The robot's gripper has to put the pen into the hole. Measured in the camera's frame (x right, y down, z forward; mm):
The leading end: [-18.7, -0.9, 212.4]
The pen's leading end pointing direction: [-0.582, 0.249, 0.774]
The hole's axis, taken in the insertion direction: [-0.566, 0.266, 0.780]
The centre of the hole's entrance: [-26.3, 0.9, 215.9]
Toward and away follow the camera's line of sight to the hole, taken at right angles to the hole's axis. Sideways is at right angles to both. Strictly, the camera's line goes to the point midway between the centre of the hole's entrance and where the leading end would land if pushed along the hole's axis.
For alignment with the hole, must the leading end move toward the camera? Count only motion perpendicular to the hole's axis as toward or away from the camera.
yes

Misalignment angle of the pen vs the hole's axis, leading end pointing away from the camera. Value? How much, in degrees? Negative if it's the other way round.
-0.4

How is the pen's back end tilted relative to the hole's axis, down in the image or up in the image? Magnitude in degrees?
down, 1.3 deg
